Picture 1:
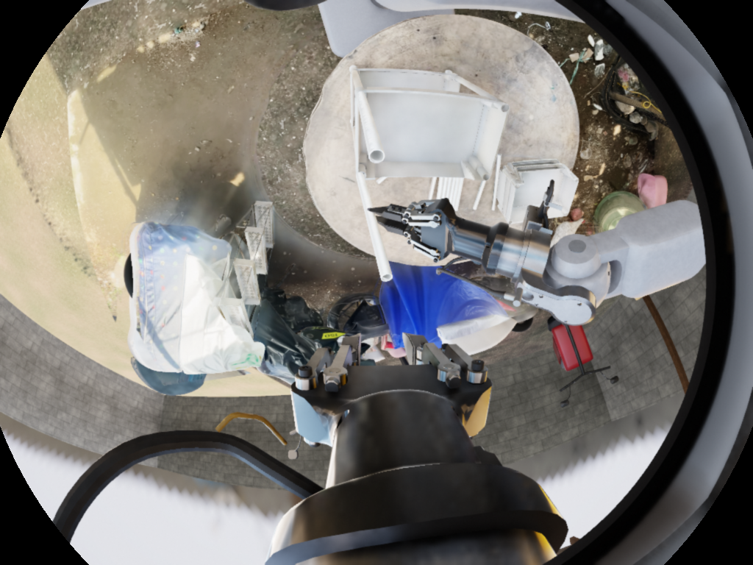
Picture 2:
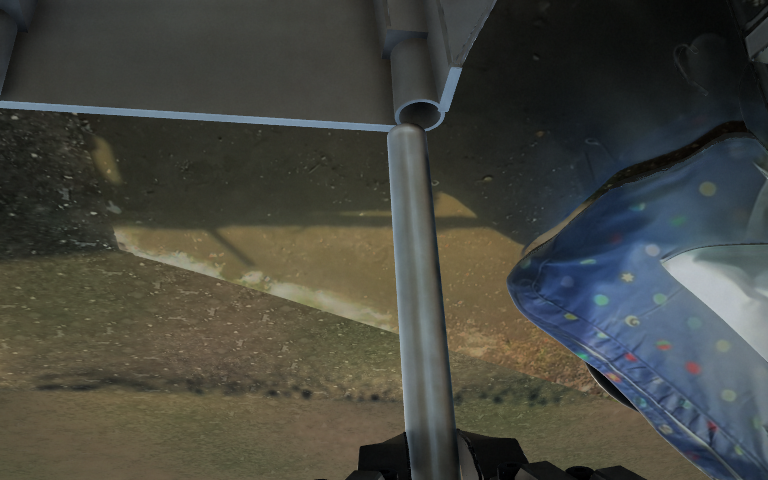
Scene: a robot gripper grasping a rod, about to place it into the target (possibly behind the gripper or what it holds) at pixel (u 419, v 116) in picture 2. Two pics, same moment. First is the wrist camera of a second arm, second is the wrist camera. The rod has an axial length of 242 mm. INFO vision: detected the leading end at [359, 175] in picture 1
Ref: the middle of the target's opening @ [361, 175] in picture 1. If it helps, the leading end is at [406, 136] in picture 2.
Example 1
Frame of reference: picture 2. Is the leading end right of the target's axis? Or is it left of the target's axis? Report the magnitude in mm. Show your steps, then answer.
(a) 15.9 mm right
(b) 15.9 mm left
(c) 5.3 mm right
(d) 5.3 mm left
Leading end at [406, 136], target at [419, 116]
Gap along the axis ≈ 6.9 mm
Pushed straight in, it lands at [405, 121]
Its miss has a component of 14.6 px left
Scale that way ≈ 2.76 px/mm
Offset = 14.6 / 2.76 = 5.3 mm
So: d
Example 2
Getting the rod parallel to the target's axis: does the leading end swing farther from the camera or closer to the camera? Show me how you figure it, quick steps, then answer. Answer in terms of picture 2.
If it were straight, the rod would be seen about 51° from end-on
It's seen about 47° from end-on
Its back end leans 51 - 47 = 4° closer to the camera, so its leading end points farther from the camera
So: closer
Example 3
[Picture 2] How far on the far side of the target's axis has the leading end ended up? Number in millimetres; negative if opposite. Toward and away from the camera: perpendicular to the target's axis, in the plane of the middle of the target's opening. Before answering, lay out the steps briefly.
Picture 2: leading end at [406, 136], target at [419, 116]
Picture 1: leading end at [359, 175], target at [361, 175]
Let g be the gap along the axis, d the offset away from picture 2's camera, and s the offset to the right in picture 2
s ≈ -5.3 mm
In picture 2 it looks 6.6 mm out along the axis: 0.76 g + 0.65 d + 0.01 s = 6.6
In picture 1 it looks -2.9 mm across the axis (right is positive): -0.99 d + 0.12 s = -2.9
Solving: g = 6.8 mm, d = 2.3 mm
So: 2.3
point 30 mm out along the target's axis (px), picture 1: [362, 184]
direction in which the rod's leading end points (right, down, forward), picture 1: [-0.18, -0.77, 0.61]
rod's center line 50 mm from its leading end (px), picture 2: [416, 249]
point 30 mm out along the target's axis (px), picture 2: [425, 183]
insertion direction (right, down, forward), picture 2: [-0.04, -0.85, 0.53]
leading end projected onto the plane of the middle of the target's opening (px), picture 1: [359, 173]
